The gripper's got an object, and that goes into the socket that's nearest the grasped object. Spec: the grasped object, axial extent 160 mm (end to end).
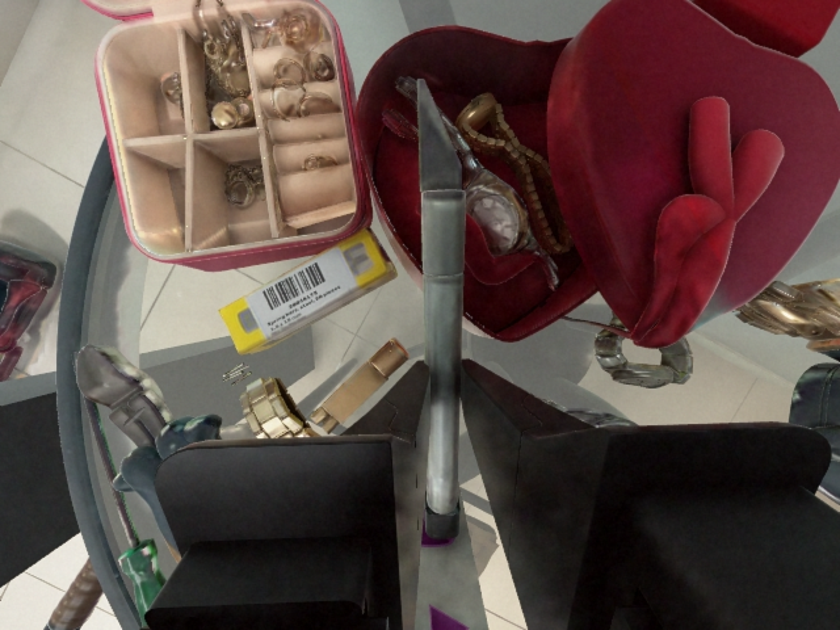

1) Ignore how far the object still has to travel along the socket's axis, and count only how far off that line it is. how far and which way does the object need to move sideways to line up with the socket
3.6 mm left

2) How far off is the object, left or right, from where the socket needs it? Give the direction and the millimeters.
3.6 mm right
